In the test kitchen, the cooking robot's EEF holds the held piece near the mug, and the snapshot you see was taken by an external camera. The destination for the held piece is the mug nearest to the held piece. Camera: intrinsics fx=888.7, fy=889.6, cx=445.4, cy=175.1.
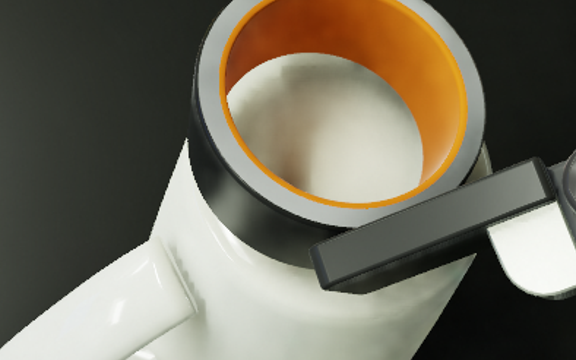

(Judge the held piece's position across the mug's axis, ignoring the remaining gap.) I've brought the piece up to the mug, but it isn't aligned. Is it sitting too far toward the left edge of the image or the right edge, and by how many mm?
The left edge, 6 mm
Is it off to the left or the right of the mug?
left
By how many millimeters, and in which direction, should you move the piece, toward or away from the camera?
4 mm away from the camera
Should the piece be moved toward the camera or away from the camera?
away from the camera
